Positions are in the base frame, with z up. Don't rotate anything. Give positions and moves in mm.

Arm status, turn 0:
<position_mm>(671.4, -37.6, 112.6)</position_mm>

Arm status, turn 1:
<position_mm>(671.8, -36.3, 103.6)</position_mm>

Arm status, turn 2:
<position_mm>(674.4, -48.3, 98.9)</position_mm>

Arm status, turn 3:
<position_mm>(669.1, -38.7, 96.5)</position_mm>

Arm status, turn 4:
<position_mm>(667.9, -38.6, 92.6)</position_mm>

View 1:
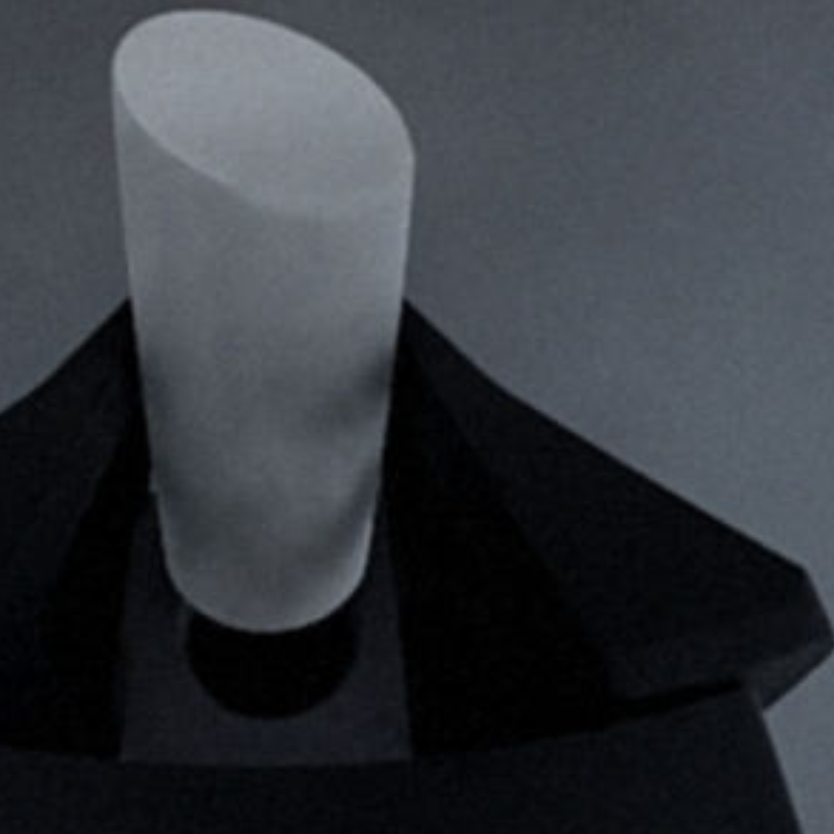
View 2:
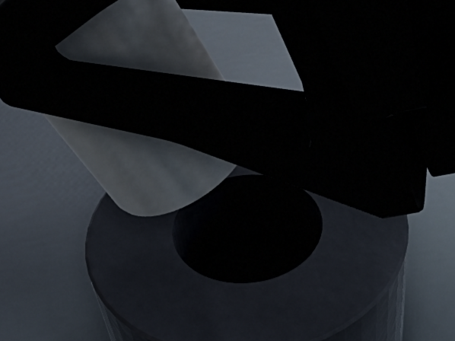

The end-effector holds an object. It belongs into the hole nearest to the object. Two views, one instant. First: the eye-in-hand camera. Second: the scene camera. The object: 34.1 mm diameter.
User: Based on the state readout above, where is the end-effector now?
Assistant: (667.9, -38.6, 92.6)
